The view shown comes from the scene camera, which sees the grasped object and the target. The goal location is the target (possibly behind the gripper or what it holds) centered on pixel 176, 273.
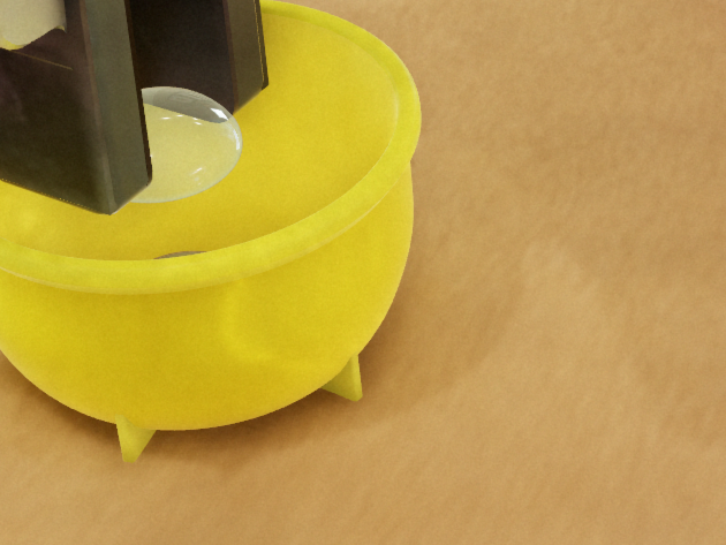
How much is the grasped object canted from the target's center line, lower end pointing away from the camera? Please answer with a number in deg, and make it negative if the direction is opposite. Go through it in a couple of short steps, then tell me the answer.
If it were straight, the grasped object would be seen about 57° from end-on
It's seen about 57° from end-on
Its upper end leans 57 - 57 = 0°
So: 0
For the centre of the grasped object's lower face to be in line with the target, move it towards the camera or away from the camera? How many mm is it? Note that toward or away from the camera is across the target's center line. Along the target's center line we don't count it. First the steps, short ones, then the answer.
Lower end at [158, 165], target at [176, 273]
Gap along the axis ≈ 15.9 mm
Pushed straight on, it lands at [176, 272]
Its miss has a component of 0.9 px away from the camera
Scale that way ≈ 4.64 px/mm
Offset = 0.9 / 4.64 = 0.2 mm
So: Towards, 0.2 mm
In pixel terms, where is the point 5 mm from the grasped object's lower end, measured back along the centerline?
[155, 130]
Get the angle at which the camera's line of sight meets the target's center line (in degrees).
55°
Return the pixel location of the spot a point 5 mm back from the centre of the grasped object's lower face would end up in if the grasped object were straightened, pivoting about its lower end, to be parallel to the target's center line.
[153, 130]
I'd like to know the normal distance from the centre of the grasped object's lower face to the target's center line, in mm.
0.2 mm
